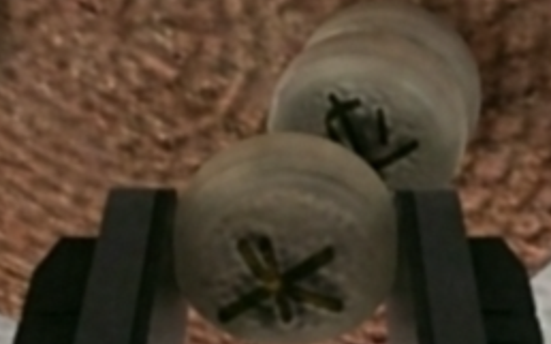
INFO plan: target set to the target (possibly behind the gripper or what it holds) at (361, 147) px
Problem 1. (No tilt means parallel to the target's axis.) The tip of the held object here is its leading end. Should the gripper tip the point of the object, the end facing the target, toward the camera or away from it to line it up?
Toward the camera
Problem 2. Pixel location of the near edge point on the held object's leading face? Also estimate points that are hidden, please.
(313, 129)
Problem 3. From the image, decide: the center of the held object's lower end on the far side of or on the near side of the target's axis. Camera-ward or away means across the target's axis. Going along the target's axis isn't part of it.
far side
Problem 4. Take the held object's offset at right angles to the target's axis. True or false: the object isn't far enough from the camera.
False
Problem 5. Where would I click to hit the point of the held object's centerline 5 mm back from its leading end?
(287, 246)
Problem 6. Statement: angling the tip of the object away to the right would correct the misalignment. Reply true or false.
true
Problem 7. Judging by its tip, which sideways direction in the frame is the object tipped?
Left
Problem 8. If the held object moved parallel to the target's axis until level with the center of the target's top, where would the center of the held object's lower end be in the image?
(314, 152)
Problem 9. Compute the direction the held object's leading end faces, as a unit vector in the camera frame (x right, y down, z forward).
[-0.07, -0.52, 0.85]
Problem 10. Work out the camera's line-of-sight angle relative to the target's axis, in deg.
38
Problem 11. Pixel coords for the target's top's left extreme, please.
(267, 115)
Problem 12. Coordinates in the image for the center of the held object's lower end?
(287, 223)
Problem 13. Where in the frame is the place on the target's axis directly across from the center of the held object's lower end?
(339, 219)
